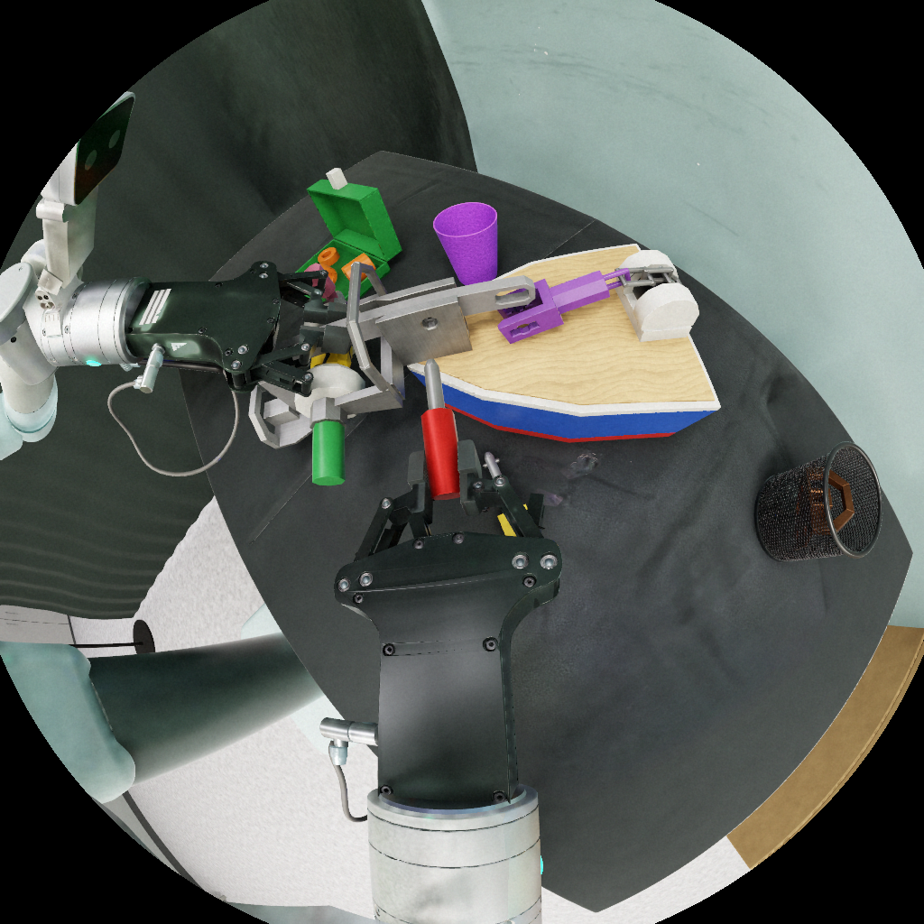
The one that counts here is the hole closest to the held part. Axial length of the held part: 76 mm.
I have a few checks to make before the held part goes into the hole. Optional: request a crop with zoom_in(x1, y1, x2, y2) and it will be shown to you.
zoom_in(370, 270, 510, 410)
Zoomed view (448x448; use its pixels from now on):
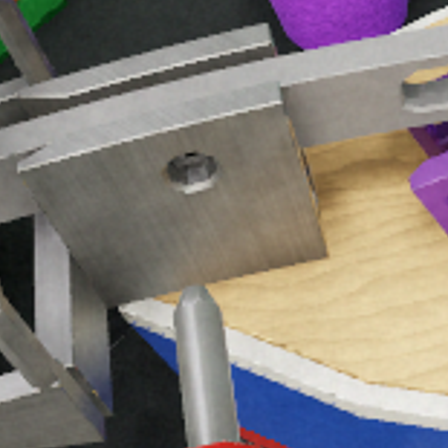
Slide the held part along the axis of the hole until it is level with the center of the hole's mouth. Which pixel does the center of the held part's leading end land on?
(182,165)
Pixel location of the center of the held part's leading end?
(194,290)
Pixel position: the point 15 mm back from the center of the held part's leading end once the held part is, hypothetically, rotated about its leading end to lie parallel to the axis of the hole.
(202,364)
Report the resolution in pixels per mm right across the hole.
5.4
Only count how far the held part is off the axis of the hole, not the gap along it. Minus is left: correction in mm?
2 mm
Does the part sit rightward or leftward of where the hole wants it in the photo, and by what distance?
Leftward, 2 mm
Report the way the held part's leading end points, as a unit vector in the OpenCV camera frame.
[-0.14, -0.95, 0.27]
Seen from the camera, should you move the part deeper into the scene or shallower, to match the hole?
Deeper
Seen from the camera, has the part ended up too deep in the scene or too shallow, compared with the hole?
Too shallow
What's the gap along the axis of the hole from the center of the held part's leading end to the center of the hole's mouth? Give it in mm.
29 mm
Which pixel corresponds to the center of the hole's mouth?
(192,172)
